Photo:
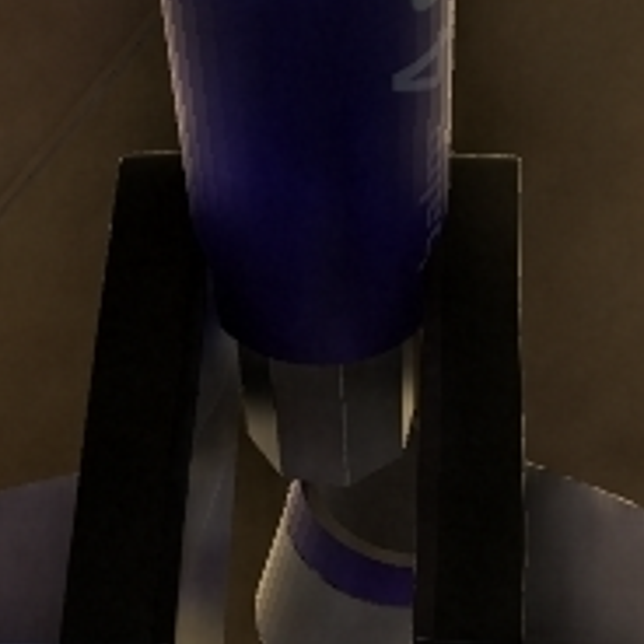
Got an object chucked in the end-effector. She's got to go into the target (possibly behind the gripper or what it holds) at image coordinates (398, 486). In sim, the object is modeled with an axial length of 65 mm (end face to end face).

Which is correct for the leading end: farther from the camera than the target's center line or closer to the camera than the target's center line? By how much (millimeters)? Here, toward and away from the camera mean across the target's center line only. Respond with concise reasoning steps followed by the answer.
Leading end at [331, 418], target at [398, 486]
Gap along the axis ≈ 10.1 mm
Pushed straight in, it lands at [303, 499]
Its miss has a component of 44.7 px closer to the camera
Scale that way ≈ 8.46 px/mm
Offset = 44.7 / 8.46 = 5.3 mm
=> 5.3 mm closer

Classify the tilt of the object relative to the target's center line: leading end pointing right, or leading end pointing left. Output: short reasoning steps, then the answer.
Leading end at [331, 418]
30 mm back along its center line: [319, 152]
If it were straight, that would be at [430, 128]
The difference has a component of 93.8 px left
At about 14.54 px/mm, that's 93.8 / 14.54 = 6.5 mm
Its back end leans asin(6.5 / 30) = 13° that way, so its leading end points right
=> right

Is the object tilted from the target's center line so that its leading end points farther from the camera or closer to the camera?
farther

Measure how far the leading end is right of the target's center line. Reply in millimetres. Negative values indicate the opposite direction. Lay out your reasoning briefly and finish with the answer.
Leading end at [331, 418], target at [398, 486]
Gap along the axis ≈ 10.1 mm
Pushed straight in, it lands at [303, 499]
Its miss has a component of 84.4 px left
Scale that way ≈ 11.61 px/mm
Offset = 84.4 / 11.61 = 7.3 mm
=> -7.3
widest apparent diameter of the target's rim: 172 px
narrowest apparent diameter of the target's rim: 123 px
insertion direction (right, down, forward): [-0.28, 0.70, 0.66]
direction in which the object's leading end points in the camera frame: [-0.03, 0.63, 0.77]
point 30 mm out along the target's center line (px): [499, 229]
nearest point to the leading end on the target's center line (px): [429, 407]
